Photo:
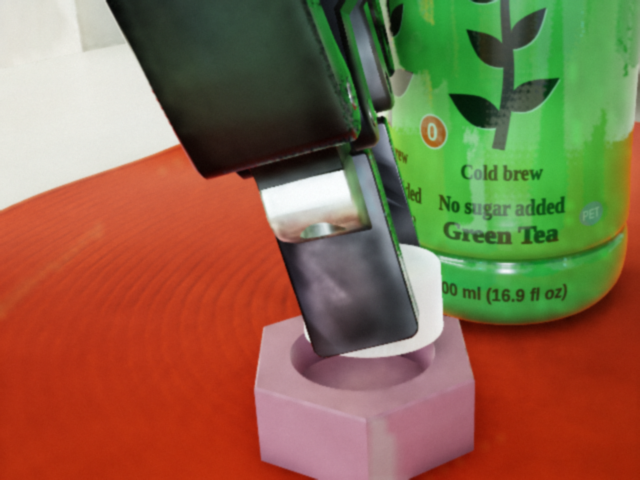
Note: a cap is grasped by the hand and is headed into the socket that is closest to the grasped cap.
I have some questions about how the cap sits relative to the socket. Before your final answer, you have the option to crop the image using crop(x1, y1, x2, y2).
crop(220, 200, 500, 480)
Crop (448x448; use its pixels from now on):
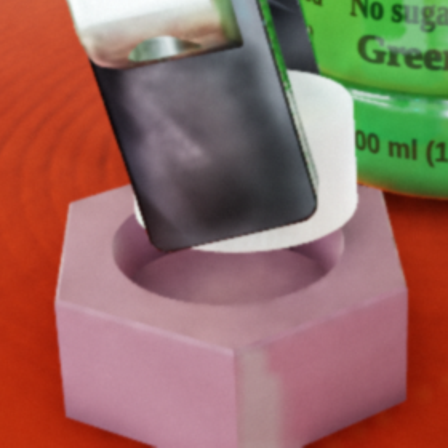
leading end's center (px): [245, 210]
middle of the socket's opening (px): [227, 241]
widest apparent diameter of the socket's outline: 232 px
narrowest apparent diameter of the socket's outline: 119 px
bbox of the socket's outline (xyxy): [112, 185, 344, 305]
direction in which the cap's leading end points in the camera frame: [0.07, 0.96, 0.28]
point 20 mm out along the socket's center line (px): [221, 110]
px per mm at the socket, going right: 7.2
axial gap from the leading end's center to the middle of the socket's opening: 4.3 mm
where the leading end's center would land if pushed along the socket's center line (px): [247, 237]
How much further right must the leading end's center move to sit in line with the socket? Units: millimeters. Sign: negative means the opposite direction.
-2.7
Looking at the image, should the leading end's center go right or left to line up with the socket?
left
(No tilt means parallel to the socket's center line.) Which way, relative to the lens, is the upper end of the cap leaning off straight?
Away from the lens
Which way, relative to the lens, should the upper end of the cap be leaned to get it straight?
Toward the lens
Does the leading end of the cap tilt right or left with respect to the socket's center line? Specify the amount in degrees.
1° right
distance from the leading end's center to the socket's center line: 2.9 mm
